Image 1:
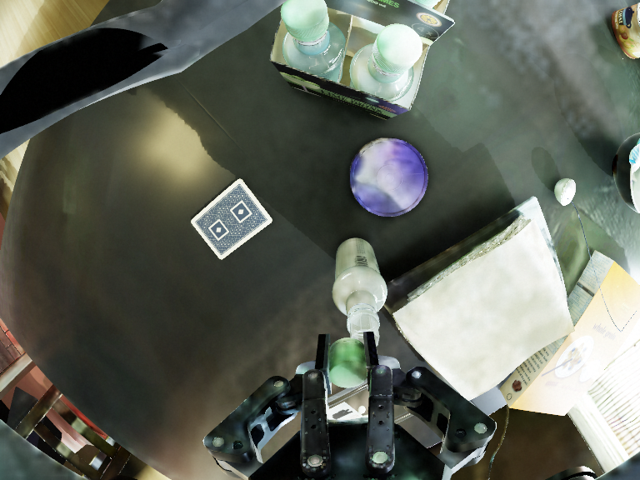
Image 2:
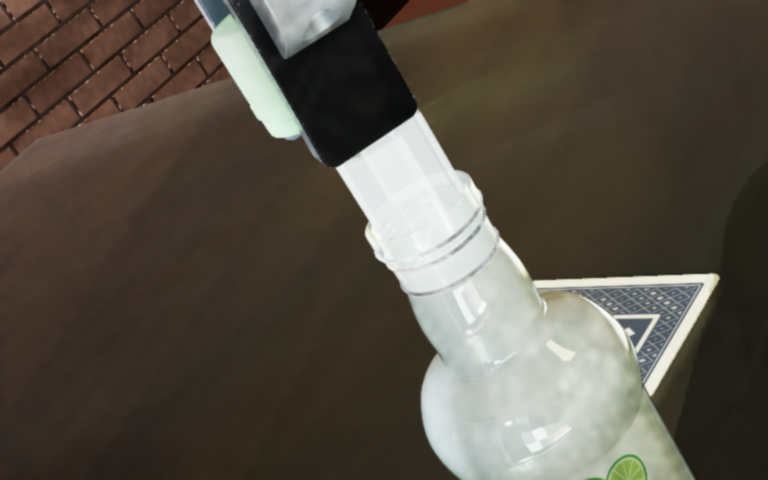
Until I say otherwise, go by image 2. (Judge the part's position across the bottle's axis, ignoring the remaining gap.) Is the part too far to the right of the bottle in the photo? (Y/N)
N
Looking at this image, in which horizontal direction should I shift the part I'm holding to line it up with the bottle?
To the right.
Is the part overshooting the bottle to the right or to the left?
left
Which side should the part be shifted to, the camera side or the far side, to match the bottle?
The camera side, 11 mm.
